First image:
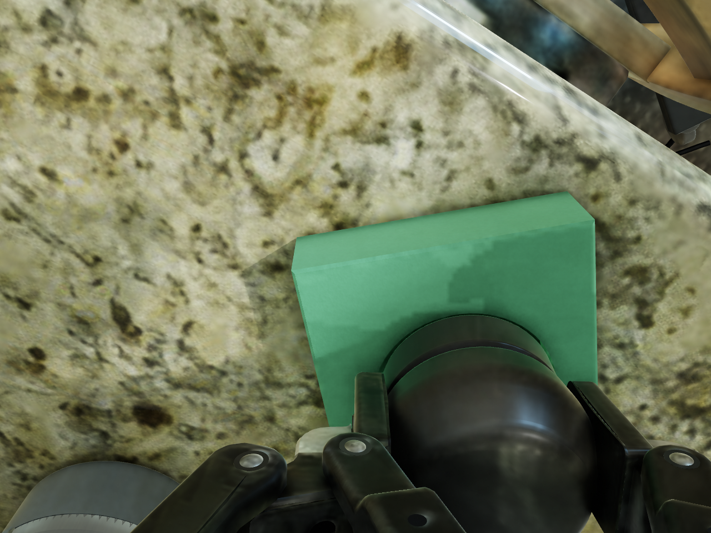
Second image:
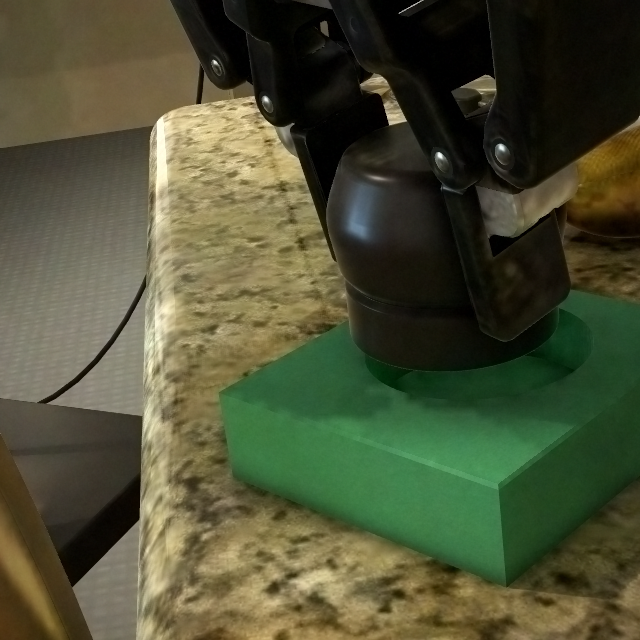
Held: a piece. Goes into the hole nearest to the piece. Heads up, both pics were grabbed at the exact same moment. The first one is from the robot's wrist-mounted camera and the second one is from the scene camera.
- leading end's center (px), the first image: (466,389)
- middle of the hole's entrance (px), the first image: (465,393)
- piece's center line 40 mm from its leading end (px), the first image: (492,500)
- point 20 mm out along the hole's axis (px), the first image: (478,439)
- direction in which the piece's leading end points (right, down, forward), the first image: [0.01, -0.43, 0.90]
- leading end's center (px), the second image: (453,324)
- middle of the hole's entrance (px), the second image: (477,345)
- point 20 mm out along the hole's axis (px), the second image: (471,266)
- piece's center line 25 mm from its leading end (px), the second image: (447,222)
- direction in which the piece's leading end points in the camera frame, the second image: [0.10, 0.90, 0.42]
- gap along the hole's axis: 0.9 cm
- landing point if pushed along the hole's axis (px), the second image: (457,360)
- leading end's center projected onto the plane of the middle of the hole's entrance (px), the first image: (460,370)

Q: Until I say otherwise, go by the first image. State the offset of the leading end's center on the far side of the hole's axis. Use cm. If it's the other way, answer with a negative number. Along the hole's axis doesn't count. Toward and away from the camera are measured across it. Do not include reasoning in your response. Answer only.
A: -0.8

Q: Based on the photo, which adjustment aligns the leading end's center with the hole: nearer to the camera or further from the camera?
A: further

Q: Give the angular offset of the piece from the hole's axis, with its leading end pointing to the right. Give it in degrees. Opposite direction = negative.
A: 2
